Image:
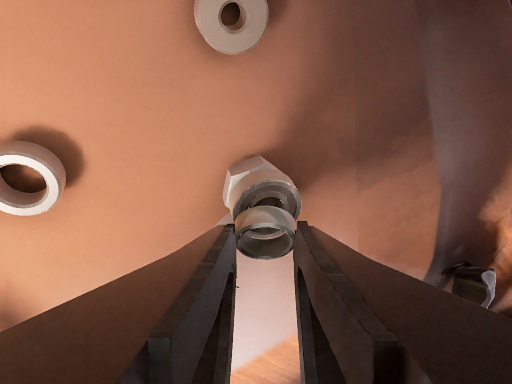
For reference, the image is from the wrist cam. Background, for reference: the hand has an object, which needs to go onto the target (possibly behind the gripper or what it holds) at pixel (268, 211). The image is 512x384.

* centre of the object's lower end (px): (264, 224)
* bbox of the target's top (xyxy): [233, 180, 302, 239]
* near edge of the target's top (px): (256, 183)
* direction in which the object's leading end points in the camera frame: [0.00, -0.73, 0.68]
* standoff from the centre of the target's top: 4 mm

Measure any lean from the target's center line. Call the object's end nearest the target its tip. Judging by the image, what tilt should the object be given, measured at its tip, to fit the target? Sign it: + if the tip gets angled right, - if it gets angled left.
-16°

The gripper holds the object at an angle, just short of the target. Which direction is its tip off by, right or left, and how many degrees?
Right, 16 degrees

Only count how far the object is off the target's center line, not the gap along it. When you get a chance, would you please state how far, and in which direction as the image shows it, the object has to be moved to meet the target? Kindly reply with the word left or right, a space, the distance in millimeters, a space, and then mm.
right 2 mm

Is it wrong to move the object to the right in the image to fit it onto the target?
No

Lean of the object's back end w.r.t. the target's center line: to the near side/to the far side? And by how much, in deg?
far side, 10 degrees
